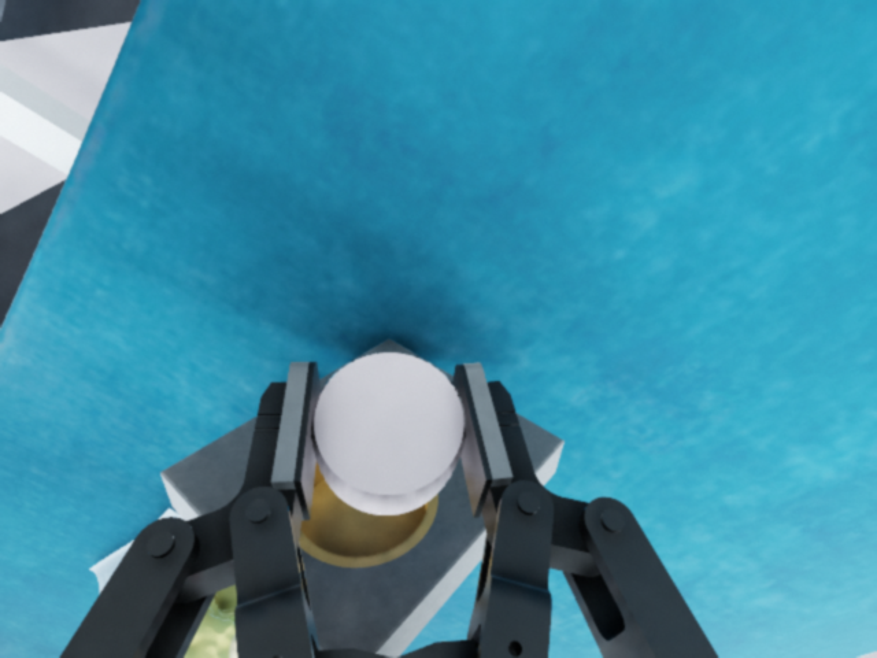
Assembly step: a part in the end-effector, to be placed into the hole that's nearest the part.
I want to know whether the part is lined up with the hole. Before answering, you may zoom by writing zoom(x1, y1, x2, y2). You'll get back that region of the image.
zoom(240, 210, 660, 630)
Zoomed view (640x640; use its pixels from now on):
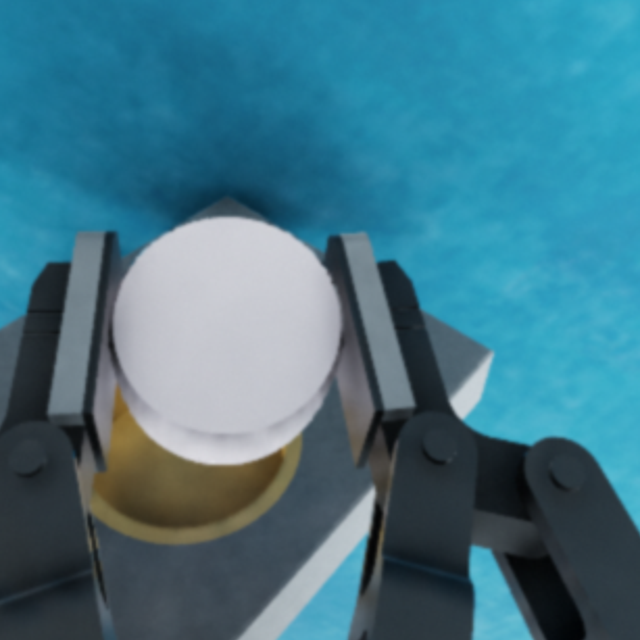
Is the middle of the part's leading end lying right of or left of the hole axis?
right
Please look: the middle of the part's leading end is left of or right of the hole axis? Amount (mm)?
9 mm right
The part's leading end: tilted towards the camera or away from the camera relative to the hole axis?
away
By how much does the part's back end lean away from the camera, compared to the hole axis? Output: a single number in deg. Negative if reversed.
-25
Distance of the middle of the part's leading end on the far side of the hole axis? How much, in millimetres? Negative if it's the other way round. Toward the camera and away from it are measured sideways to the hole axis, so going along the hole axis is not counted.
-12
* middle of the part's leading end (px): [225, 355]
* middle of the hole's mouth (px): [186, 434]
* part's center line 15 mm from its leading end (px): [227, 329]
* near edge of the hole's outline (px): [185, 528]
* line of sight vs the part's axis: 18°
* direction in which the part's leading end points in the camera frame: [-0.11, 0.51, 0.86]
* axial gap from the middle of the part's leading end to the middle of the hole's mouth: 39 mm
